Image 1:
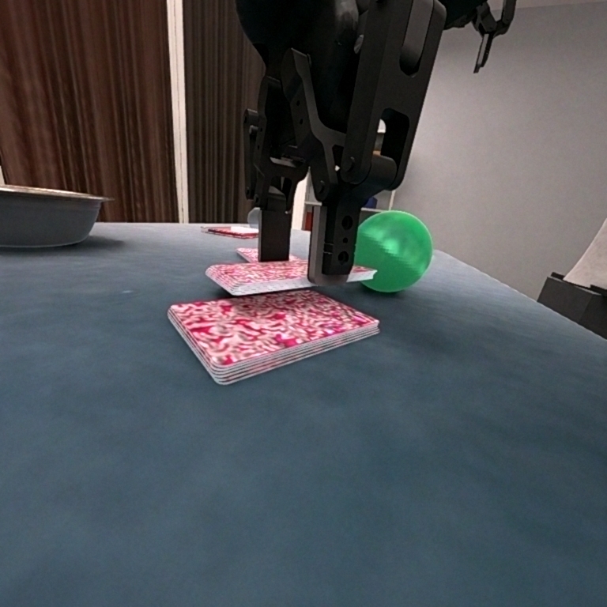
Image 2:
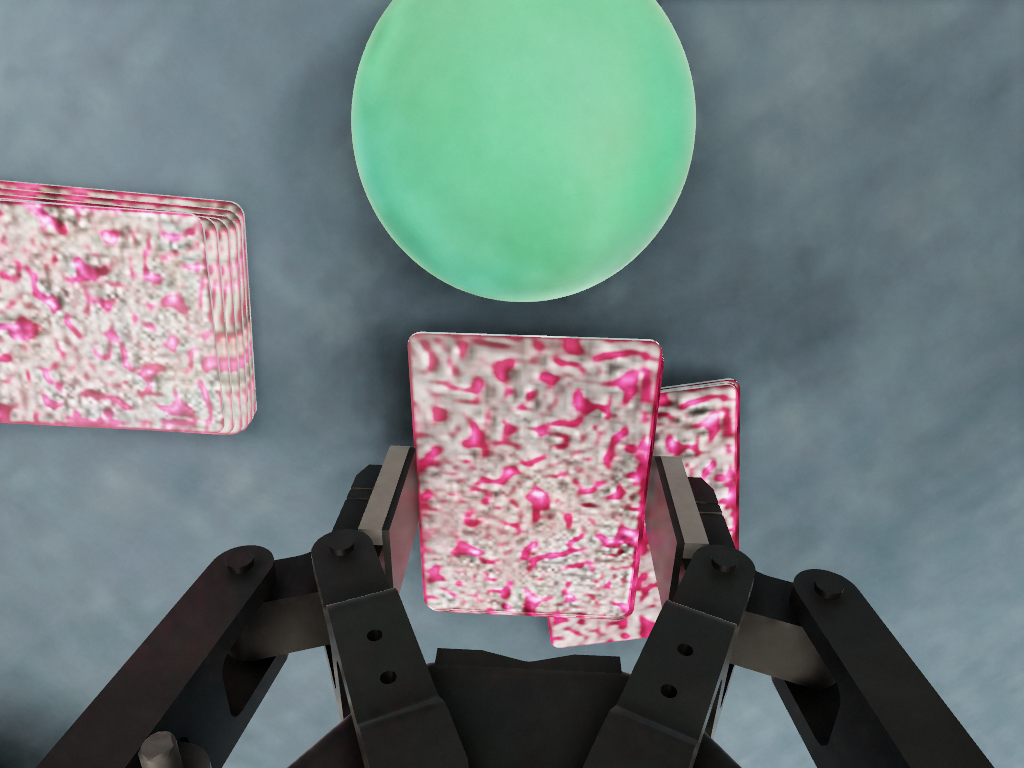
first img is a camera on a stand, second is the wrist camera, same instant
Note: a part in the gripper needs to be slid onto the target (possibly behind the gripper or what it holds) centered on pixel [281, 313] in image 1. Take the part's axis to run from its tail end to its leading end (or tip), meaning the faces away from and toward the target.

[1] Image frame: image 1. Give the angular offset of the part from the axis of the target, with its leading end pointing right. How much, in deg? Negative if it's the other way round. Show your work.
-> Leading end at (289, 275)
10 mm back along its center line: (289, 259)
If it were straight, that would be at (290, 259)
The difference has a component of 1.5 px left
At about 1.66 px/mm, that's 1.5 / 1.66 = 0.9 mm
Its tail end leans asin(0.9 / 10) = 5° that way, so its leading end points right
Answer: 5
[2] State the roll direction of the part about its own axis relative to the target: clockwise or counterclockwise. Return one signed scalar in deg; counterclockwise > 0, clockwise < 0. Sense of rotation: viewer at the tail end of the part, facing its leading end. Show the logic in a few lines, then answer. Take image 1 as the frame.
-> Across its leading end, its midline runs from (216, 282) to (343, 270)
Matched to the target, that would run from (220, 284) to (338, 269)
So it's rolled about 7° clockwise
Answer: -7
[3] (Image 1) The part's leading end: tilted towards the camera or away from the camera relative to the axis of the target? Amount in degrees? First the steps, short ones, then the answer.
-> If it were straight, the part would be seen about 77° from end-on
It's seen about 79° from end-on
Its tail end leans 79 - 77 = 2° away from the camera, so its leading end points towards the camera
Answer: towards, 2°
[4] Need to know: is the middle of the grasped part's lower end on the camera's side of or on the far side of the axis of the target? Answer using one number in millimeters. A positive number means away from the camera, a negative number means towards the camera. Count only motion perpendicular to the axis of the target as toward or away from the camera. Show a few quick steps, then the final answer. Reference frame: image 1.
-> Image 1: leading end at (289, 275), target at (281, 313)
Image 2: leading end at (535, 493), target at (636, 529)
Let g be the gap along the axis, d the offset away from image 1's camera, and s the offset to the right in image 1
s ≈ 2.4 mm
In image 1 it looks 23.8 mm out along the axis: 0.93 g + 0.37 d = 23.8
In image 2 it looks -16.0 mm out along the axis: 0.63 g - 0.58 d - 0.52 s = -16.0
Solving: g = 10.8 mm, d = 37.2 mm
Answer: 37.2
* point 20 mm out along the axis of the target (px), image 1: (284, 274)
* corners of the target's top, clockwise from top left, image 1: (167, 305), (309, 289), (383, 321), (216, 369)
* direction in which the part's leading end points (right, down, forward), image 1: [-0.02, 0.96, 0.29]
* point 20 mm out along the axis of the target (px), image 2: (651, 575)
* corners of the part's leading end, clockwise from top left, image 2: (414, 342), (665, 348), (632, 615), (433, 608)
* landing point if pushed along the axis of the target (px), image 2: (532, 471)
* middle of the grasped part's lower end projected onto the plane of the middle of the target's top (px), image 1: (287, 292)
